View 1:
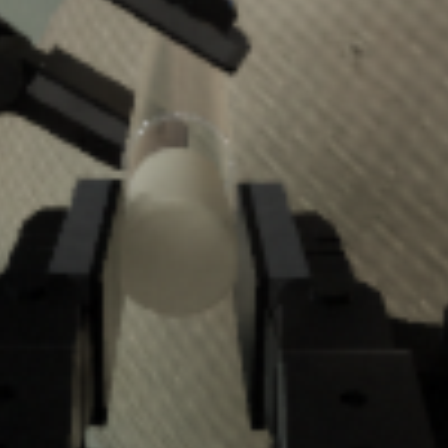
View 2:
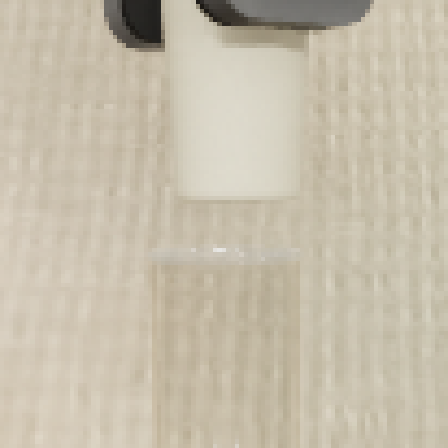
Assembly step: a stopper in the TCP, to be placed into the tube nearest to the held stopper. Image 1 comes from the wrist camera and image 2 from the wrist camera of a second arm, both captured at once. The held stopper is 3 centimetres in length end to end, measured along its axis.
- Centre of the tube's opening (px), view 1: (179, 167)
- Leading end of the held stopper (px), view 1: (177, 190)
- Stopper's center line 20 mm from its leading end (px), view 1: (176, 235)
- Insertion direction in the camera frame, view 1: [-0.06, -0.14, 0.99]
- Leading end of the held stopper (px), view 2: (238, 202)
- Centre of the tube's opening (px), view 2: (224, 250)
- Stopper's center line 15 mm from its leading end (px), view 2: (236, 83)
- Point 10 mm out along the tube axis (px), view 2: (223, 172)
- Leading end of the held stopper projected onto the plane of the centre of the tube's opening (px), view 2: (238, 249)
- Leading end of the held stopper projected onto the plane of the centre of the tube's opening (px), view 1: (178, 177)
